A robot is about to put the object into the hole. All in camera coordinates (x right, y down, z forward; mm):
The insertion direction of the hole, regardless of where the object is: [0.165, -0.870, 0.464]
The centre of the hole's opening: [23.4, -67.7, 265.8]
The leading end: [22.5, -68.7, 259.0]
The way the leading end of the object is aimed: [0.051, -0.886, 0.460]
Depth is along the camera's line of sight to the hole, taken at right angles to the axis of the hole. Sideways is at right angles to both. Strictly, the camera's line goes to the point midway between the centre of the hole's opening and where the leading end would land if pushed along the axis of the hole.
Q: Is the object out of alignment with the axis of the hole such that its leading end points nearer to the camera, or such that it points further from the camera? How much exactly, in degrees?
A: 0 deg

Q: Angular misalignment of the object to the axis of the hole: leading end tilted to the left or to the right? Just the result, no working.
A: Left

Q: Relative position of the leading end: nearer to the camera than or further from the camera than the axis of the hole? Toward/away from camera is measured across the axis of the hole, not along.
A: Nearer
